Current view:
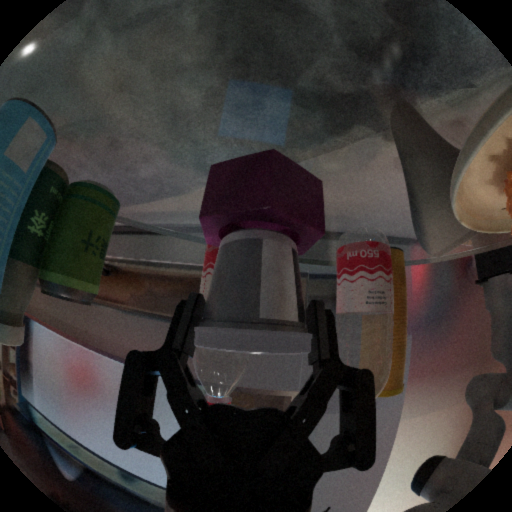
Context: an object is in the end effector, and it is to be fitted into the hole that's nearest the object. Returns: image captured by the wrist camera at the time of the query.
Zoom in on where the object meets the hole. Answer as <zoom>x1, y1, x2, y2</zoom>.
<zoom>160, 130, 390, 360</zoom>
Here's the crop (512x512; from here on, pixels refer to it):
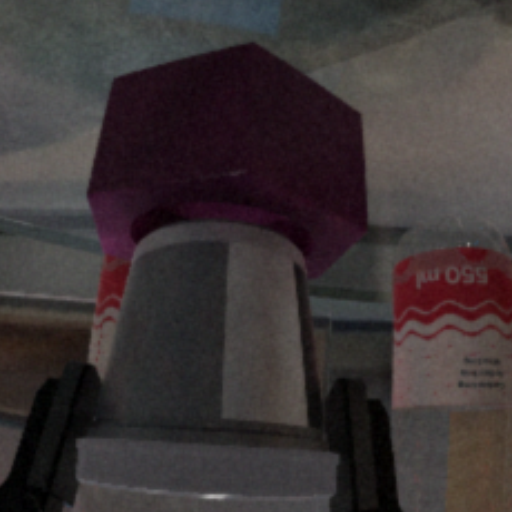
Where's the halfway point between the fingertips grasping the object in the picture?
(214, 378)
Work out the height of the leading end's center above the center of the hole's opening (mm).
9.7
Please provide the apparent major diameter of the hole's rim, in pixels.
184
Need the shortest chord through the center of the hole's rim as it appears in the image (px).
69
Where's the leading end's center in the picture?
(219, 258)
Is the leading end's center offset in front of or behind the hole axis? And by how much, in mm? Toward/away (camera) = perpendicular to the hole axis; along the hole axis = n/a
11.6 mm in front
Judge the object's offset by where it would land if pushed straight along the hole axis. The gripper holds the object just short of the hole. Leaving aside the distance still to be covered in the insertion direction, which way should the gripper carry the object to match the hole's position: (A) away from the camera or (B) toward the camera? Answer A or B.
A
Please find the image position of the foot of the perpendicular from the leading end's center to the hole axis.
(218, 270)
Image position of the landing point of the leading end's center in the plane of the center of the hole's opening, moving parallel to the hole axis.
(222, 229)
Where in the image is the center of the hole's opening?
(220, 243)
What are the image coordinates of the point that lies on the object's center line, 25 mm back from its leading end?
(214, 337)
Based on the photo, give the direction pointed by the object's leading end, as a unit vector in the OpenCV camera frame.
[0.06, -0.92, 0.39]
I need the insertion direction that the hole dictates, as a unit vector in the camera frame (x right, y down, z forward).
[0.08, -0.95, 0.30]
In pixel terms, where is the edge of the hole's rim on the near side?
(224, 202)
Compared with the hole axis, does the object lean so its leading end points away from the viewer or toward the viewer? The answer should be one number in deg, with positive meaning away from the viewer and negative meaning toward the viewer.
5.6
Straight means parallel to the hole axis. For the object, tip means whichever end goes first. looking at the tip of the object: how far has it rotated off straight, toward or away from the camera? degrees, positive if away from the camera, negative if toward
+5.6°
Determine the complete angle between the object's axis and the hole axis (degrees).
5.8
